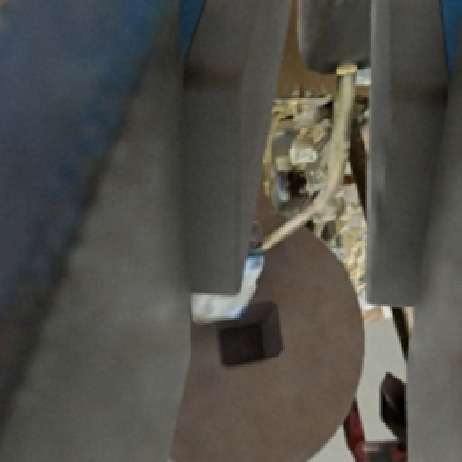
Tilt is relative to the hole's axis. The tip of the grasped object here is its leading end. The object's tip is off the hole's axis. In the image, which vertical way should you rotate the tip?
Up
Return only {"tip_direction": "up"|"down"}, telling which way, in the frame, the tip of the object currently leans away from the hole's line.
{"tip_direction": "down"}
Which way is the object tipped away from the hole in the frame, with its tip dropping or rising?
dropping
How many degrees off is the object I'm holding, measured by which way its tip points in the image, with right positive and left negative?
3°
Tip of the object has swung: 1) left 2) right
2
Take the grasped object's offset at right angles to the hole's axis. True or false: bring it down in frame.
True
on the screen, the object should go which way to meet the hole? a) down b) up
a
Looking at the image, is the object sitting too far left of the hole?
Yes
